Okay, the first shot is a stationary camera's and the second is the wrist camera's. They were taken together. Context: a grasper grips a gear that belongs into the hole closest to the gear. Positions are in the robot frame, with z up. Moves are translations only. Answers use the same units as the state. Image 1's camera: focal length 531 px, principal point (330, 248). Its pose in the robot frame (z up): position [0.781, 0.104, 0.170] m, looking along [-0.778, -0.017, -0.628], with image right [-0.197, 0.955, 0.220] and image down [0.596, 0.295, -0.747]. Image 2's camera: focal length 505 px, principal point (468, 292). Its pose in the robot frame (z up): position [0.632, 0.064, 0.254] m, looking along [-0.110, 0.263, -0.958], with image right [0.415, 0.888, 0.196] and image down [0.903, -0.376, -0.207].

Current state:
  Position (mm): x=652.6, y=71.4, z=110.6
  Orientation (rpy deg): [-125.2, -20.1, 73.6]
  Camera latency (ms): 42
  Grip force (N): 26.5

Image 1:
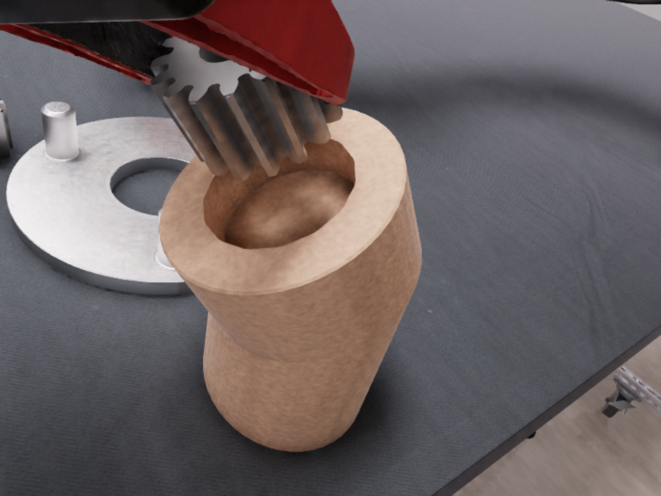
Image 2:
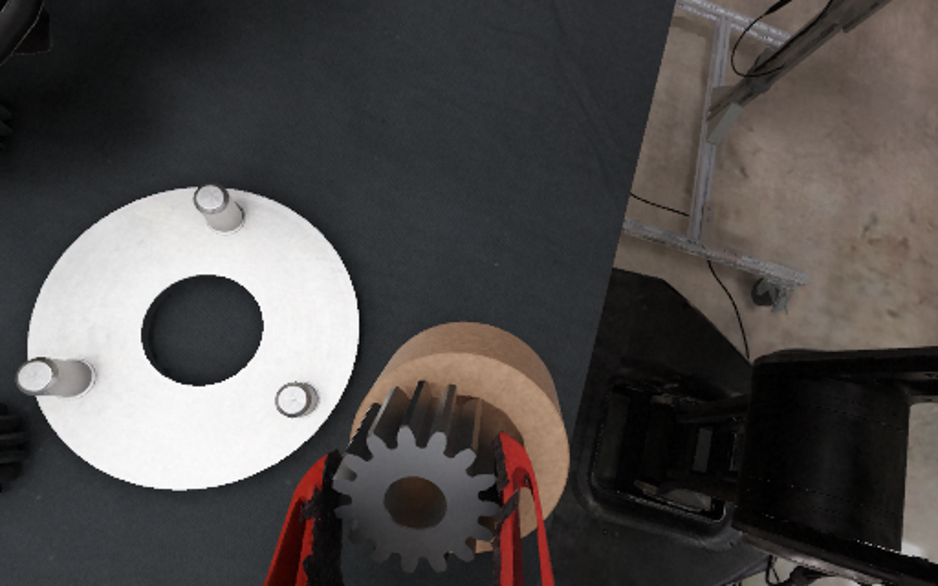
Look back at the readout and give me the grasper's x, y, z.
x=652.6, y=71.4, z=110.6
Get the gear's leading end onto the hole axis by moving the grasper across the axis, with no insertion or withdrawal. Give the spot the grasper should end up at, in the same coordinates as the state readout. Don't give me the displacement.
x=664.7, y=73.9, z=108.0
